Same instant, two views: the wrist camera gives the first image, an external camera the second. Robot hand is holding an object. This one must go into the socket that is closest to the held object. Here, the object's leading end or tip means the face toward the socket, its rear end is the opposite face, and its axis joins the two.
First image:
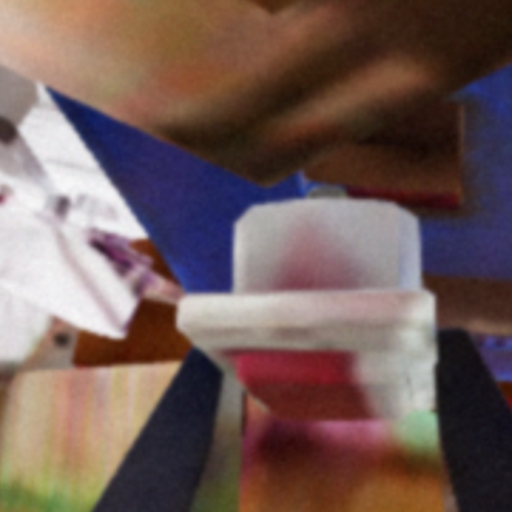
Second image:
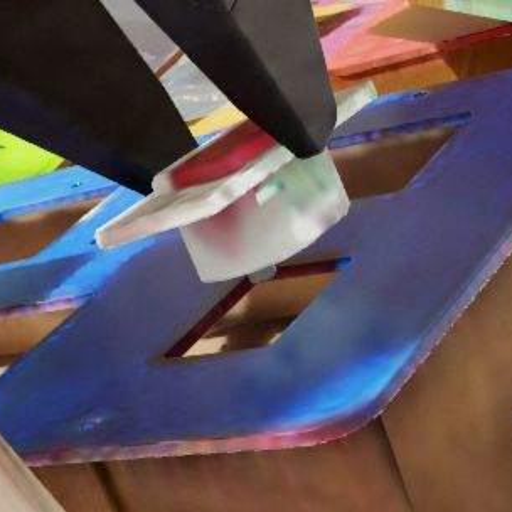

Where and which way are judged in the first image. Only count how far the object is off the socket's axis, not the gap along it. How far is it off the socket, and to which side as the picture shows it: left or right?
4.4 mm to the left
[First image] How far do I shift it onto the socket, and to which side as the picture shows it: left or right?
4.4 mm to the right
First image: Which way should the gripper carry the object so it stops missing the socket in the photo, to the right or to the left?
It should carry it to the right.
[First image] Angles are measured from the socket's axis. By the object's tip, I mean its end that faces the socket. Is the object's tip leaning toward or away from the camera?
It's leaning toward the camera.
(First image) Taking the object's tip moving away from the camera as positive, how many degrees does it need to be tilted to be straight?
2°
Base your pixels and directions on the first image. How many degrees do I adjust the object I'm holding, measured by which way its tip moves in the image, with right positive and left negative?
7°
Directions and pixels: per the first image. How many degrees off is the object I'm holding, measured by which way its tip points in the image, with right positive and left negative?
-7°
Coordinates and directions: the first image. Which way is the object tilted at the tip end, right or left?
Left
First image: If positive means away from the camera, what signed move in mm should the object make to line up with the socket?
-4.3 mm
